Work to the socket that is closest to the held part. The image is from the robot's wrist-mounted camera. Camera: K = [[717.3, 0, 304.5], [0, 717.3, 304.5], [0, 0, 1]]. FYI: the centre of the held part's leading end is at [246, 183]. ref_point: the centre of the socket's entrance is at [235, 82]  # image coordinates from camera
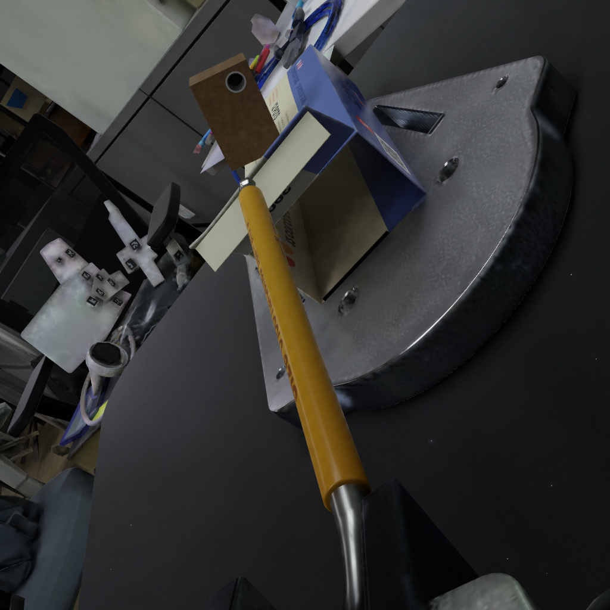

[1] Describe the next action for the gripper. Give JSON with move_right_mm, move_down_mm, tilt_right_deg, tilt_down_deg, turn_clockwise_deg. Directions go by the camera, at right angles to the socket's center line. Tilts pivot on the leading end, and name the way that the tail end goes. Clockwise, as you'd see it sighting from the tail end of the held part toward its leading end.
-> {"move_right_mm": 4.8, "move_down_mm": -9.9, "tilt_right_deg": -2, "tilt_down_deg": -4, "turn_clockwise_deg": 0}
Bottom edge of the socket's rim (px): [236, 90]
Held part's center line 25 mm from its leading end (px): [256, 213]
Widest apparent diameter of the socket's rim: 18 px
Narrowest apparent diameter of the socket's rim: 17 px
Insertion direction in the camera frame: [-0.14, -0.43, 0.89]
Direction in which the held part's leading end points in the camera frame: [-0.18, -0.49, 0.85]
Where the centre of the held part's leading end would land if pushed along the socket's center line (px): [227, 102]
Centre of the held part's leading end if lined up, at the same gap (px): [260, 153]
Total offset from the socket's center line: 11.0 mm
